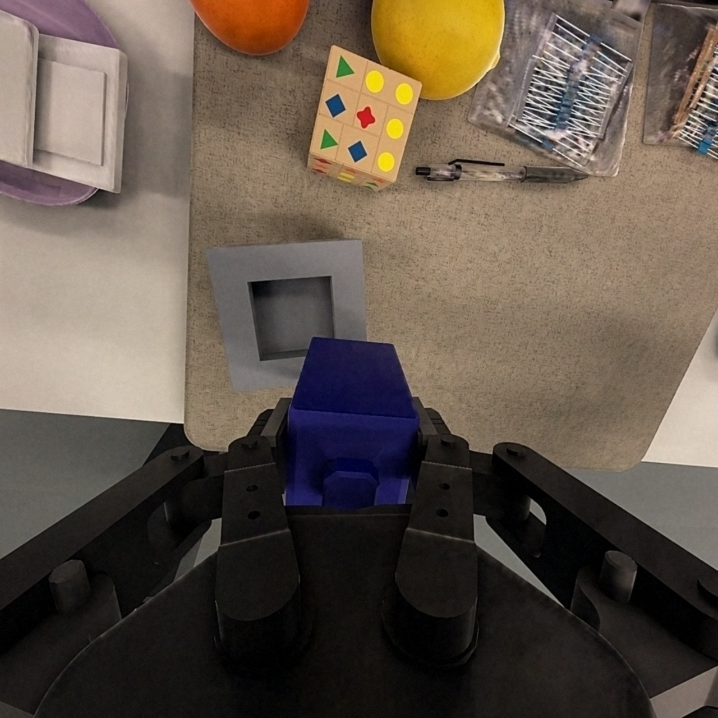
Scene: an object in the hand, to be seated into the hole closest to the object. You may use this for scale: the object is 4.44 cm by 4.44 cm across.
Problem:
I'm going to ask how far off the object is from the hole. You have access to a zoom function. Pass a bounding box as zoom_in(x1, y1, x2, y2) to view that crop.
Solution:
zoom_in(220, 190, 570, 540)
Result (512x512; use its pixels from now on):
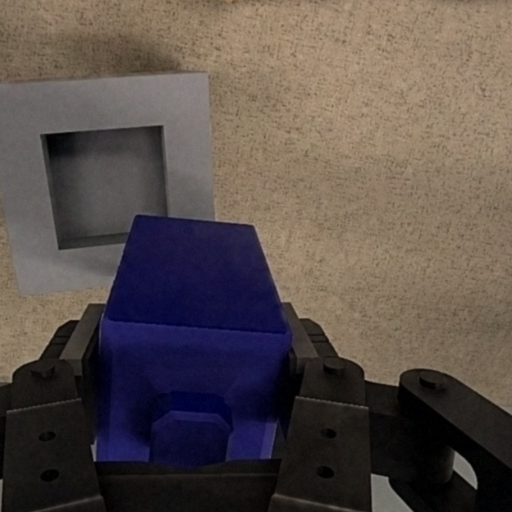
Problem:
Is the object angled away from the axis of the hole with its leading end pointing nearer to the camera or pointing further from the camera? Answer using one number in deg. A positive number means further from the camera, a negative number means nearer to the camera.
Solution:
0
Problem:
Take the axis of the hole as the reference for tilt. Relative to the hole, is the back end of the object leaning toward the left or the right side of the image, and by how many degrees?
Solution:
Toward the left side, 8 degrees
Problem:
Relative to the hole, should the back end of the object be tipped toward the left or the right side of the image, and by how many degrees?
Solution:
Toward the right side, 8 degrees
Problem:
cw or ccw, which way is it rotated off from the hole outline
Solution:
cw
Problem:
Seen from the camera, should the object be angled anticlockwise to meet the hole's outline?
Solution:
Yes
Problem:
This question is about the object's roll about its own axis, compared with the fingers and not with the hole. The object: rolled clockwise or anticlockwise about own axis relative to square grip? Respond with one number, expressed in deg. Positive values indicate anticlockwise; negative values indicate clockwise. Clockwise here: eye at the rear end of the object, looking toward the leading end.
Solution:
-6
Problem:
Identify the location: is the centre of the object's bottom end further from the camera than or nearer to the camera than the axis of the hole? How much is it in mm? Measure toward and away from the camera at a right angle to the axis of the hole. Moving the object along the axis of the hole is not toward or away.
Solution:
30 mm further
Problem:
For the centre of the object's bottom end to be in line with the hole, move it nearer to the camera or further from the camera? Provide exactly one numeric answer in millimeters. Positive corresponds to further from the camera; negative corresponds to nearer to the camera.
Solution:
-30
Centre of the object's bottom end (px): (189, 273)
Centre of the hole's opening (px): (109, 189)
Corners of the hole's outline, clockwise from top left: (39, 133), (163, 124), (172, 238), (58, 250)
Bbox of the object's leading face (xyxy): [128, 213, 255, 328]
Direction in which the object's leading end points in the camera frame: [-0.02, -0.36, 0.93]
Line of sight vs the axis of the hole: 13°
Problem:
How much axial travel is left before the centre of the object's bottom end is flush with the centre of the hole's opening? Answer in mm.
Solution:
Unclear from nearly end-on: roughly 17 to 40 mm. A look from the side would settle it.
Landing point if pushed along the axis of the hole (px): (178, 244)
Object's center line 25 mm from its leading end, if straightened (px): (200, 302)
